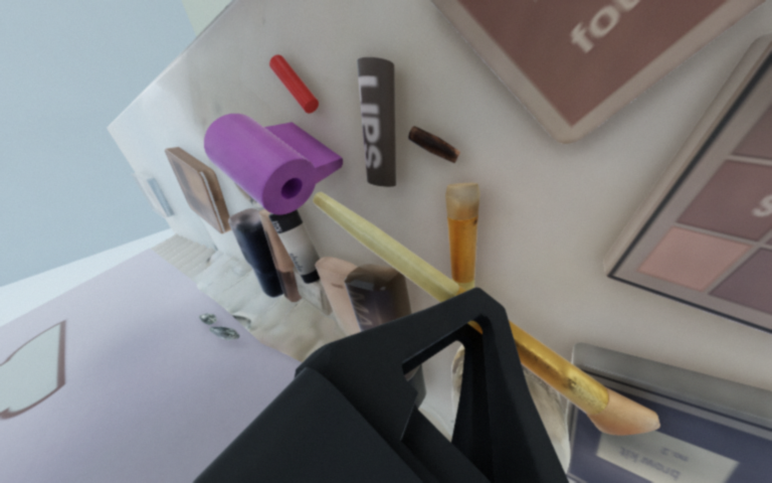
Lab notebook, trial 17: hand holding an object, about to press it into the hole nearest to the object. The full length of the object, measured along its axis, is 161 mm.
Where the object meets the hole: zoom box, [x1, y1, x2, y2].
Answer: [260, 130, 380, 250]
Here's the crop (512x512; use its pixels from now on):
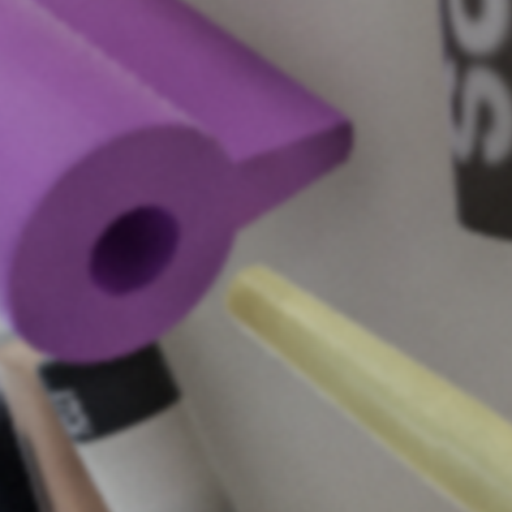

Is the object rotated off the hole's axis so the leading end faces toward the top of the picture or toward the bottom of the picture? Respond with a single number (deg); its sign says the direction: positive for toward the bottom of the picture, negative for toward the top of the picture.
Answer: 3

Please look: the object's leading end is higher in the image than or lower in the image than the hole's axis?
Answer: higher

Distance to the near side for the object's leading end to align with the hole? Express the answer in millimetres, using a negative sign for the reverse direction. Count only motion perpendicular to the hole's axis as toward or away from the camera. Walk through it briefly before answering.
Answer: Leading end at (241, 287), hole at (135, 251)
Gap along the axis ≈ 11.2 mm
Pushed straight in, it lands at (176, 236)
Its miss has a component of 21.0 px to the far side
Scale that way ≈ 5.66 px/mm
Offset = 21.0 / 5.66 = 3.7 mm
=> 3.7

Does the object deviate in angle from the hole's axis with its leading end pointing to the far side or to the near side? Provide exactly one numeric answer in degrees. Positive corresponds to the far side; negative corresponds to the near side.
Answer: -2

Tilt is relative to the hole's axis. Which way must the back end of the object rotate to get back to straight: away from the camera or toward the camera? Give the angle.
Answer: Toward the camera, 2°

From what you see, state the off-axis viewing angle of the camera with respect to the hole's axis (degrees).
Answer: 52 deg

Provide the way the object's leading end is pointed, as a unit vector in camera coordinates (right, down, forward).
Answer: [-0.80, -0.56, 0.19]

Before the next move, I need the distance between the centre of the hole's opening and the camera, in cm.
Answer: 12.6 cm

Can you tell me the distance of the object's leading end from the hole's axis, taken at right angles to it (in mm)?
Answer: 5.7 mm
